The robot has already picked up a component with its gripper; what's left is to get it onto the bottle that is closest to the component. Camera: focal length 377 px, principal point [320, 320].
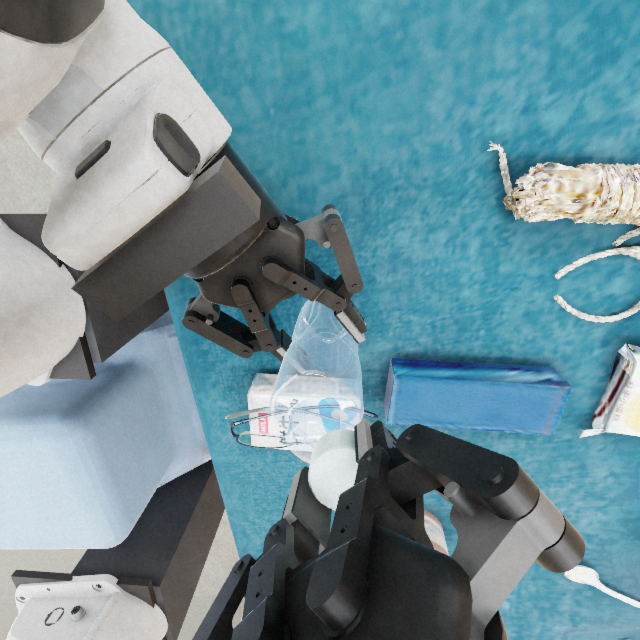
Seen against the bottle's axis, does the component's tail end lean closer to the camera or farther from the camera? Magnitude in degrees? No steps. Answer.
closer, 13°
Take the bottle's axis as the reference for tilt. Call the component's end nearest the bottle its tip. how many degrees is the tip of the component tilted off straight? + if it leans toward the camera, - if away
-13°
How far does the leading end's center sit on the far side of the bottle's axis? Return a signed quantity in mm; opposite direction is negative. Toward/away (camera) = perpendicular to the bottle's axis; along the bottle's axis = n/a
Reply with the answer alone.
4
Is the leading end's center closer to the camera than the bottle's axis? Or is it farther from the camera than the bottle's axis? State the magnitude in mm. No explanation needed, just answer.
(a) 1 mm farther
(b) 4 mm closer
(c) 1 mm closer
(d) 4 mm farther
d
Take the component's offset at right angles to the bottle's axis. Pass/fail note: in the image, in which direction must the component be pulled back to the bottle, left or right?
Left
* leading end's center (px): [344, 460]
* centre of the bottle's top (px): [312, 443]
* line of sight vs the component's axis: 29°
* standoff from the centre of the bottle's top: 6 mm
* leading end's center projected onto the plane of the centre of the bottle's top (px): [344, 452]
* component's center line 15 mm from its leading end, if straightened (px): [344, 482]
